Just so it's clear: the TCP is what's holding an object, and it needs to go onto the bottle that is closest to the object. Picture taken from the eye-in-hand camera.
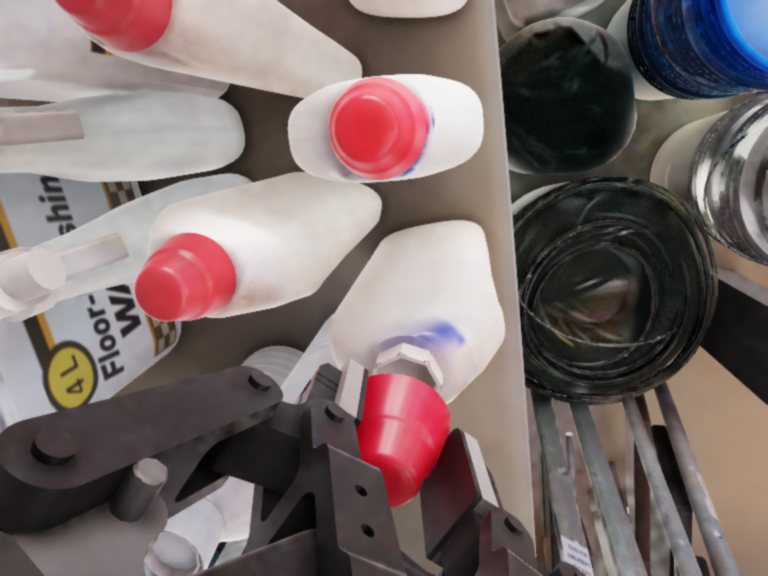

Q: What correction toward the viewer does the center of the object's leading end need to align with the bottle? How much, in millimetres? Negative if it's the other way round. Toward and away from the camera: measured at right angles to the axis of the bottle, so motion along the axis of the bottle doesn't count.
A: -8
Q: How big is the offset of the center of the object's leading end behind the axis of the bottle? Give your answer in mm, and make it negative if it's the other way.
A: -8
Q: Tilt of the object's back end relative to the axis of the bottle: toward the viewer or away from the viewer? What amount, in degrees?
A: Away, 11°
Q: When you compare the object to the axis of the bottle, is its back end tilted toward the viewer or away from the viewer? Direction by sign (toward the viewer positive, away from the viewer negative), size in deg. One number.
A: -11
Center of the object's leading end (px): [395, 416]
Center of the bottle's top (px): [404, 389]
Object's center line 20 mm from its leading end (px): [385, 463]
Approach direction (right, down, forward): [0.13, -0.28, 0.95]
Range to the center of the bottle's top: 20.7 cm
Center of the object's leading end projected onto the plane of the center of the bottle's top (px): [405, 371]
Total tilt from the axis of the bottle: 11°
